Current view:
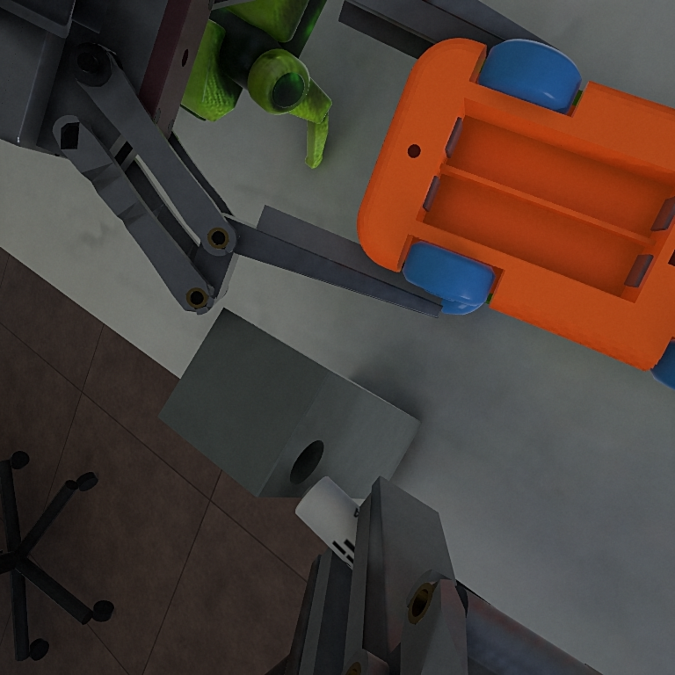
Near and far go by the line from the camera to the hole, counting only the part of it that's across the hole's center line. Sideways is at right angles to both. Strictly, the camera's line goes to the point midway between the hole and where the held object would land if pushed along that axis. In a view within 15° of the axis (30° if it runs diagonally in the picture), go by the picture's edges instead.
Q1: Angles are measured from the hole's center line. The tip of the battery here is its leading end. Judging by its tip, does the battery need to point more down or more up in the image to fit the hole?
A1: down
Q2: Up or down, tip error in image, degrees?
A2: Up 7.0°
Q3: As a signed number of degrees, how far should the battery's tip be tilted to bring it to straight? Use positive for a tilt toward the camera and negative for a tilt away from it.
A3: -13.6°
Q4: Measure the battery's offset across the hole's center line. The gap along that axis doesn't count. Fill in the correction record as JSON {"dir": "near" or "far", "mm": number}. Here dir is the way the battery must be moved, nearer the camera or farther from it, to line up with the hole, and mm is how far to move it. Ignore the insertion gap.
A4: {"dir": "near", "mm": 4}
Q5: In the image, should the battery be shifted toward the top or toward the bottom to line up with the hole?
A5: Toward the top
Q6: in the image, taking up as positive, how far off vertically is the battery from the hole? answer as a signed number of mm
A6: -6 mm
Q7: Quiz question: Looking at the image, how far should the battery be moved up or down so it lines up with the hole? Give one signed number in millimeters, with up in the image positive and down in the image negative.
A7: +6 mm
